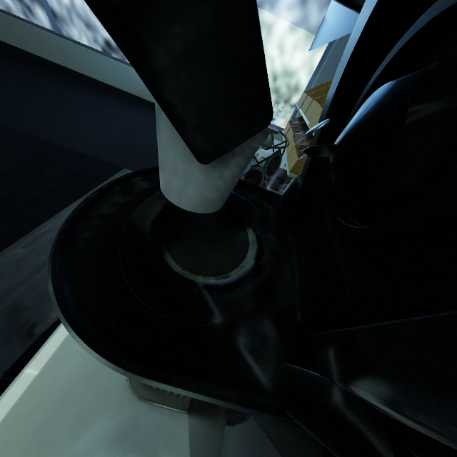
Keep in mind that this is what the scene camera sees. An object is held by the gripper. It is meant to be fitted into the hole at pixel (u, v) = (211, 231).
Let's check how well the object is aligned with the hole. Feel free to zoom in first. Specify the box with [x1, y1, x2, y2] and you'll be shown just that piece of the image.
[110, 150, 320, 360]
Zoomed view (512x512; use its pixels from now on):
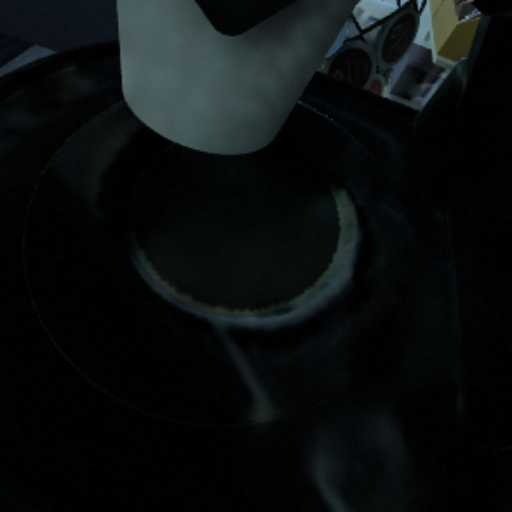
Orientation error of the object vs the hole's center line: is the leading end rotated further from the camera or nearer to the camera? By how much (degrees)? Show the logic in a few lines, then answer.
Leading end at x=207, y=103
10 mm back along its center line: x=217, y=66
If it were straight, that would be at x=210, y=67
The difference has a component of 3.4 px further from the camera
At about 2.72 px/mm, that's 3.4 / 2.72 = 1.2 mm
Its top leans asin(1.2 / 10) = 7° that way, so its leading end points nearer to the camera
So: Nearer, 7°
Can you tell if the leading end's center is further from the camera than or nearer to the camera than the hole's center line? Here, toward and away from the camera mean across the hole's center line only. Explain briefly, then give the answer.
Leading end at x=207, y=103, hole at x=247, y=198
Gap along the axis ≈ 7.2 mm
Pushed straight in, it lands at x=205, y=124
Its miss has a component of 65.2 px further from the camera
Scale that way ≈ 3.11 px/mm
Offset = 65.2 / 3.11 = 21.0 mm
So: Further
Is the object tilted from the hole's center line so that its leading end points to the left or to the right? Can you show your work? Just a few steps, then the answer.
Leading end at x=207, y=103
10 mm back along its center line: x=217, y=66
If it were straight, that would be at x=210, y=67
The difference has a component of 6.4 px to the right
At about 4.73 px/mm, that's 6.4 / 4.73 = 1.4 mm
Its top leans asin(1.4 / 10) = 8° that way, so its leading end points to the left
So: Left
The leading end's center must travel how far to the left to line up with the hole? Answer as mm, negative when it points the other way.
-12.7
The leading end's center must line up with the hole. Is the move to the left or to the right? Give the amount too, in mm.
Right, 12.7 mm
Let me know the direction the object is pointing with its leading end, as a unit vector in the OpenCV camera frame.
[-0.39, 0.64, 0.67]
